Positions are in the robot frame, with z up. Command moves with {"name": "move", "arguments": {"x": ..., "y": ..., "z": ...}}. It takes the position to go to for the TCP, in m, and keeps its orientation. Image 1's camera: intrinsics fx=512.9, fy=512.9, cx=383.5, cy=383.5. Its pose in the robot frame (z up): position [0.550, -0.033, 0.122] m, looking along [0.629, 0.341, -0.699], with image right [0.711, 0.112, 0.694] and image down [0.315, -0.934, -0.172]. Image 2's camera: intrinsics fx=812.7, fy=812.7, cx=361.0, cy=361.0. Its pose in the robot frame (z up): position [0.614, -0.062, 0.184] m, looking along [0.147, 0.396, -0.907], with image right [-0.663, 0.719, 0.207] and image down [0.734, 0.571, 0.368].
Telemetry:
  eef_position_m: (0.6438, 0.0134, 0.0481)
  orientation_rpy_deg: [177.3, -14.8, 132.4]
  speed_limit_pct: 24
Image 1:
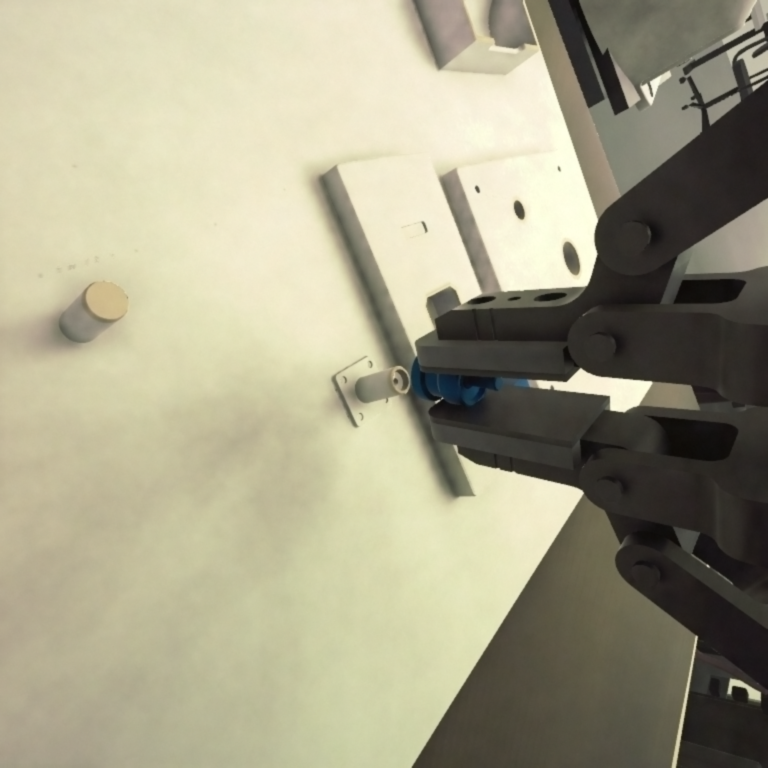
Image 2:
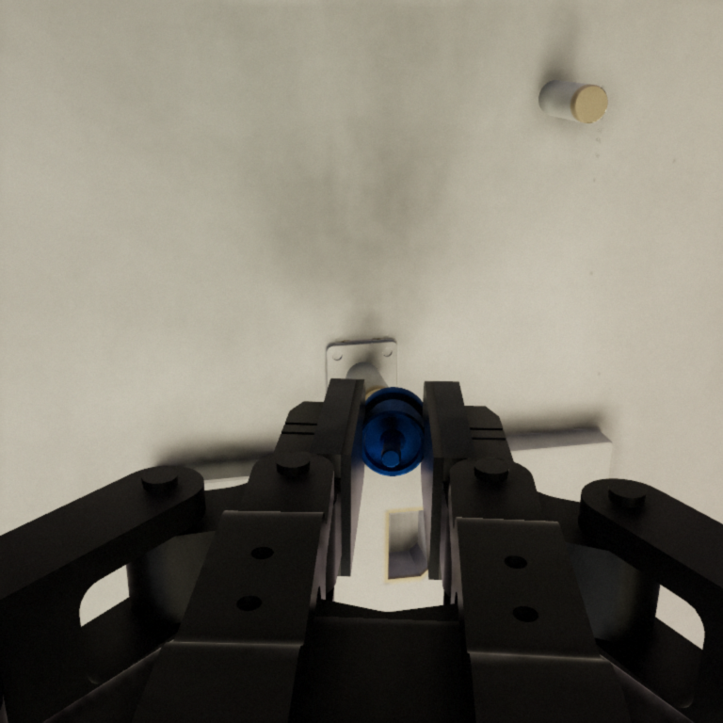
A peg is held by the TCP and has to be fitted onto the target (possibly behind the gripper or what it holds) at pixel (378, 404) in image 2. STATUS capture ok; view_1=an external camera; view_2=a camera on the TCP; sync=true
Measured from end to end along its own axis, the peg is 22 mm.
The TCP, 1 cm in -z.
{"name": "move", "arguments": {"x": 0.6438, "y": 0.0134, "z": 0.0381}}
